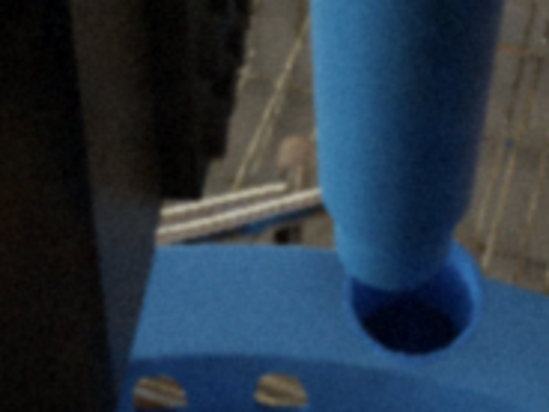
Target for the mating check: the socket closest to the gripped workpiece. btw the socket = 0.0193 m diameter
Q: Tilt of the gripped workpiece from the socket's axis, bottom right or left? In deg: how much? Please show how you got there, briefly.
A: Bottom at (393, 238)
50 mm back along its center line: (404, 47)
If it were straight, that would be at (407, 53)
The difference has a component of 4.0 px left
At about 8.63 px/mm, that's 4.0 / 8.63 = 0.5 mm
Its rear end leans asin(0.5 / 50) = 1° that way, so its bottom points right
So: 1 degree right
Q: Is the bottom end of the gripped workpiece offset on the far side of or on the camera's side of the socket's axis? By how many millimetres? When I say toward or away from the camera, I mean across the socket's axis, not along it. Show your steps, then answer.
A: Bottom at (393, 238), socket at (414, 293)
Gap along the axis ≈ 16.2 mm
Pushed straight in, it lands at (390, 281)
Its miss has a component of 9.2 px away from the camera
Scale that way ≈ 6.04 px/mm
Offset = 9.2 / 6.04 = 1.5 mm
So: 1.5 mm to the far side
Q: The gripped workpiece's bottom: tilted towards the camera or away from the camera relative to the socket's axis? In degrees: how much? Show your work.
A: If it were straight, the gripped workpiece would be seen about 25° from end-on
It's seen about 26° from end-on
Its rear end leans 26 - 25 = 1° away from the camera, so its bottom points towards the camera
So: 1 degree towards
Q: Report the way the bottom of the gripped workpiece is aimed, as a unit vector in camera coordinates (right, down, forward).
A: [-0.05, 0.60, 0.80]
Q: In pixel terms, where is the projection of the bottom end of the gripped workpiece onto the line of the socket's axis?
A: (419, 250)
